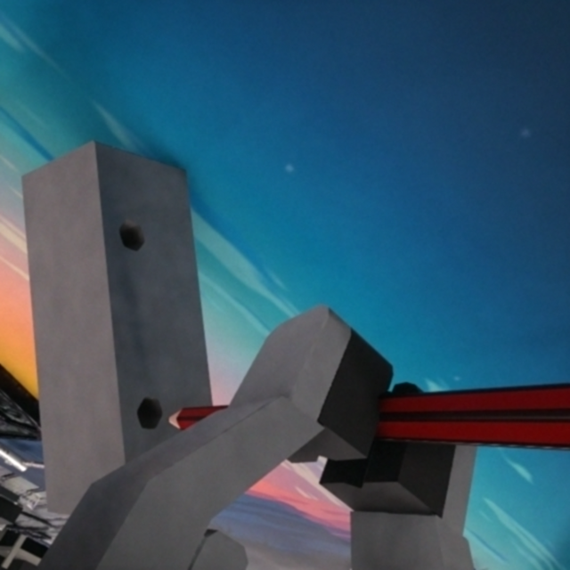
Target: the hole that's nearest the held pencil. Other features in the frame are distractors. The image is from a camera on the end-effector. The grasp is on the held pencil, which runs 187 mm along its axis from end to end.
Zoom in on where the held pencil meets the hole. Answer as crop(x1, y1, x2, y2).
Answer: crop(90, 320, 250, 480)
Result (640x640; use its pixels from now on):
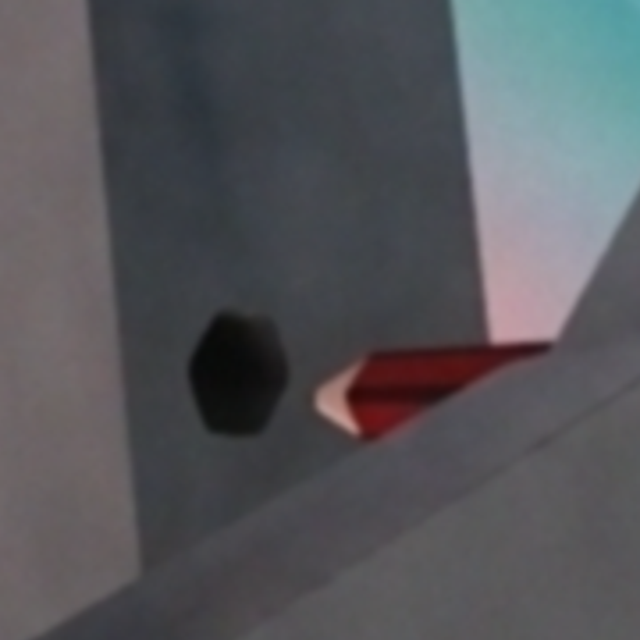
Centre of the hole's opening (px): (240, 372)
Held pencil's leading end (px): (311, 398)
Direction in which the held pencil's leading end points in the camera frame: [-0.51, 0.23, 0.83]
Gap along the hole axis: 8 mm
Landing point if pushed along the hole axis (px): (240, 400)
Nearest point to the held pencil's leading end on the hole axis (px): (311, 369)
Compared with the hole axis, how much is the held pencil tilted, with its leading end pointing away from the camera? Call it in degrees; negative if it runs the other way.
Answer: 27
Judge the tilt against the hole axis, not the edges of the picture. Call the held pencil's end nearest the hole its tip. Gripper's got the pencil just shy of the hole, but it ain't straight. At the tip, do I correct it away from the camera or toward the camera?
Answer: Toward
